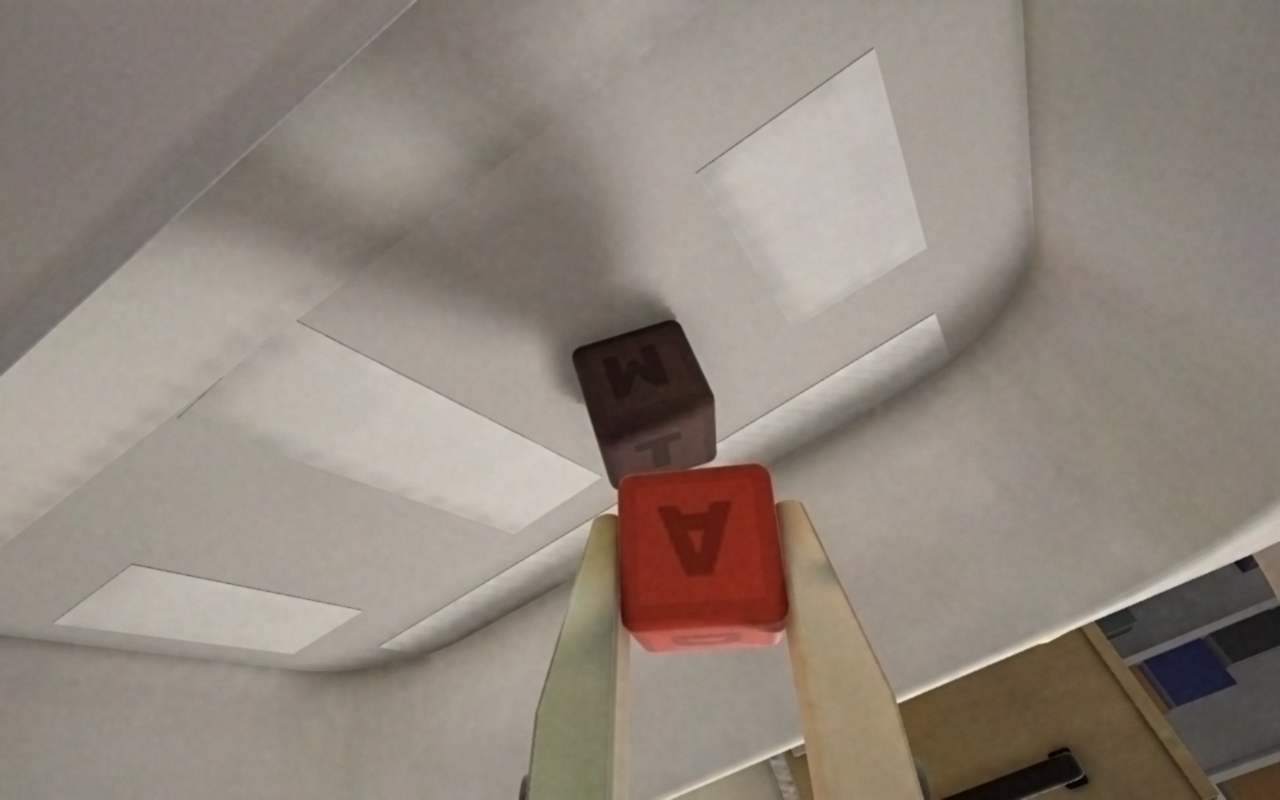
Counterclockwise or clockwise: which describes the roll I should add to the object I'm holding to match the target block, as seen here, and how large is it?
Clockwise, 3°.

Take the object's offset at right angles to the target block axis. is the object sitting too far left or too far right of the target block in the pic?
too far right

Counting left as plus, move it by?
4.3 mm

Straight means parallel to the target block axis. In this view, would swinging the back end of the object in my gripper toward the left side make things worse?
Yes

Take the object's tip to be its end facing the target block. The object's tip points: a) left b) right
b

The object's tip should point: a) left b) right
a

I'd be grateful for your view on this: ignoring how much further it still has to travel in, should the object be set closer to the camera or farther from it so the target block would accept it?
farther

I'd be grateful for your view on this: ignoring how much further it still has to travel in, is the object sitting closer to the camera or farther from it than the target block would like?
closer

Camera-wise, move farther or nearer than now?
Farther

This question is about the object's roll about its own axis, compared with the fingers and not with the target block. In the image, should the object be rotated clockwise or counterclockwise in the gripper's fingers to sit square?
clockwise

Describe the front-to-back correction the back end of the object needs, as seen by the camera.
Leaning toward the camera
